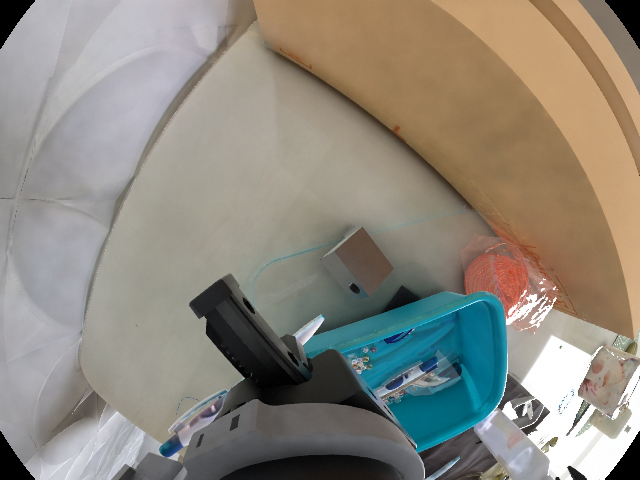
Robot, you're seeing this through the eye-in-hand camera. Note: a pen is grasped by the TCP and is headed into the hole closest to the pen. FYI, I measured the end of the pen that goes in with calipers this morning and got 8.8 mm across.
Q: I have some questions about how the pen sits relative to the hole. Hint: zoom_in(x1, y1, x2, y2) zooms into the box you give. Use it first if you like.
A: zoom_in(290, 260, 390, 360)
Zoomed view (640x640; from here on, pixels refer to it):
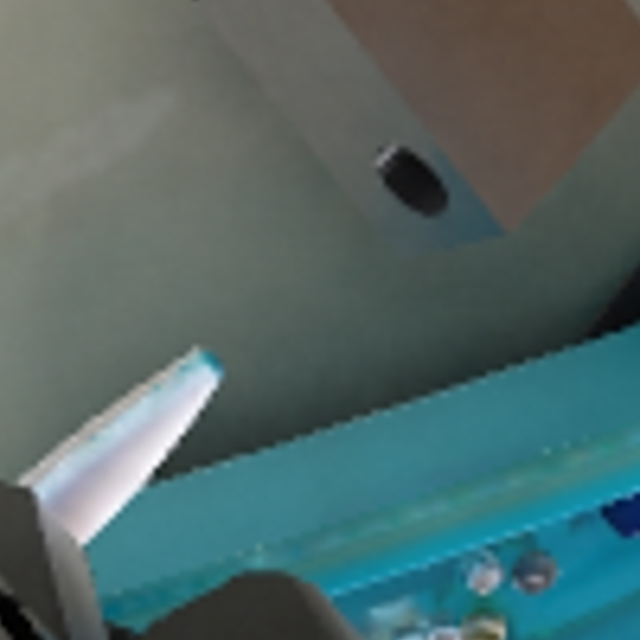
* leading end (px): (212, 359)
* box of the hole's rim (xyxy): [375, 145, 447, 216]
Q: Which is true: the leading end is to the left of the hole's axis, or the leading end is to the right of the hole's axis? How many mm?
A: 2 mm left
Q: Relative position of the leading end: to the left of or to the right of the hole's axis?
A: left
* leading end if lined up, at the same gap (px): (232, 362)
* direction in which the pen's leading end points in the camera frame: [0.68, -0.54, 0.50]
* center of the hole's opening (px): (411, 181)
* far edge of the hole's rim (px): (395, 197)
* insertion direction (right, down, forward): [0.67, -0.53, 0.52]
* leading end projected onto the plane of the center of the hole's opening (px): (390, 181)
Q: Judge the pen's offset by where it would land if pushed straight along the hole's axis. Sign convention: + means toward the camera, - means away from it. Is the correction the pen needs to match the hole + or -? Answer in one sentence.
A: The correction is +.
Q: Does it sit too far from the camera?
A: Yes.
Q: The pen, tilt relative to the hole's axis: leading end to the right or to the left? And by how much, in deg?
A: 0 deg
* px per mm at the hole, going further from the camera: 4.6
